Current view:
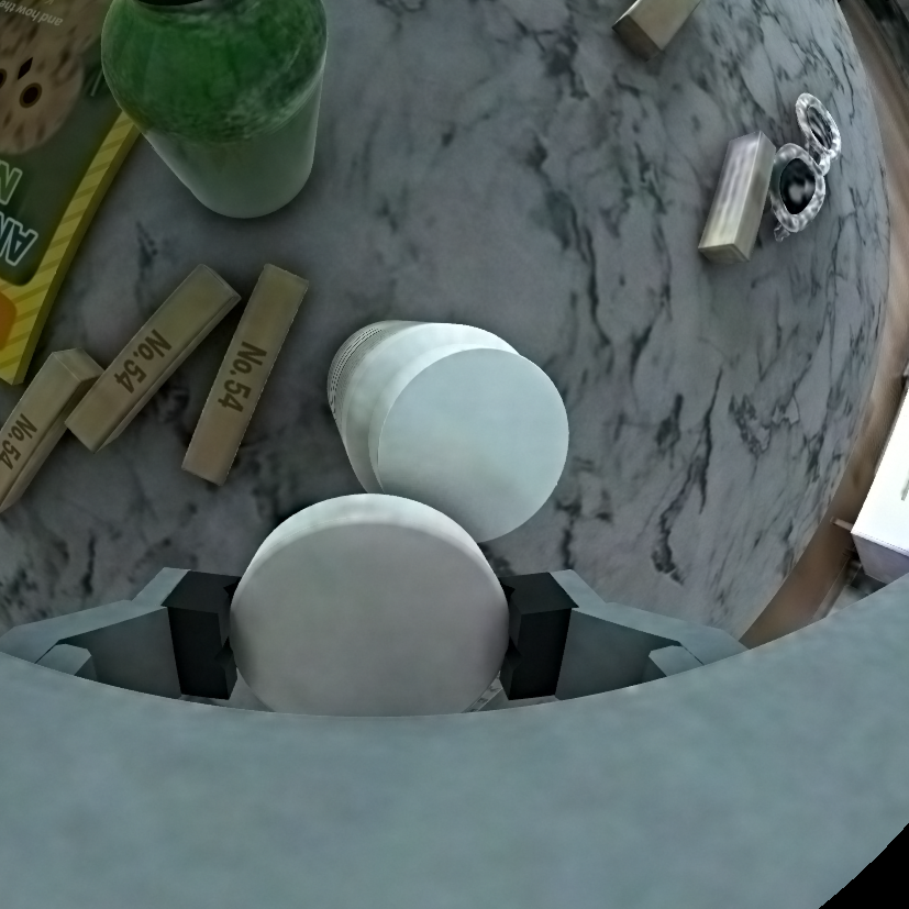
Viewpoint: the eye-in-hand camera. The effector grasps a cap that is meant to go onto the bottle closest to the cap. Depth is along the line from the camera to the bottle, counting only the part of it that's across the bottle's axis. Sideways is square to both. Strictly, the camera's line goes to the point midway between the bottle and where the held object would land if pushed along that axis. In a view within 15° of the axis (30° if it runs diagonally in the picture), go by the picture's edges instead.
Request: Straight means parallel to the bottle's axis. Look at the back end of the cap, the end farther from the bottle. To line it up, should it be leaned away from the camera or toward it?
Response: Away
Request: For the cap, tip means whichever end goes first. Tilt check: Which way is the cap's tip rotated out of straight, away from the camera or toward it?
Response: The tip is rotated 8.2° away from the camera.
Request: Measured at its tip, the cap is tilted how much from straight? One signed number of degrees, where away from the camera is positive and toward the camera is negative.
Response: +8.2°
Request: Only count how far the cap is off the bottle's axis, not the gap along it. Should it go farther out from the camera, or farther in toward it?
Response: Farther in toward the camera, 12.1 mm.
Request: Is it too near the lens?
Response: No
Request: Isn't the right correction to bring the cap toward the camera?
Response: Yes
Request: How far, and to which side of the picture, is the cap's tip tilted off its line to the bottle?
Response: 4.6° to the right
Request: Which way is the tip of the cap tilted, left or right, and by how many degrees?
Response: Right, 4.6 degrees
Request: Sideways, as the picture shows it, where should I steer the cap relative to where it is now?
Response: Further right
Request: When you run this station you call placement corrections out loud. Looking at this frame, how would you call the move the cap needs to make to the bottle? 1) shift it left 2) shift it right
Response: 2
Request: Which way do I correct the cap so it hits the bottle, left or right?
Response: right
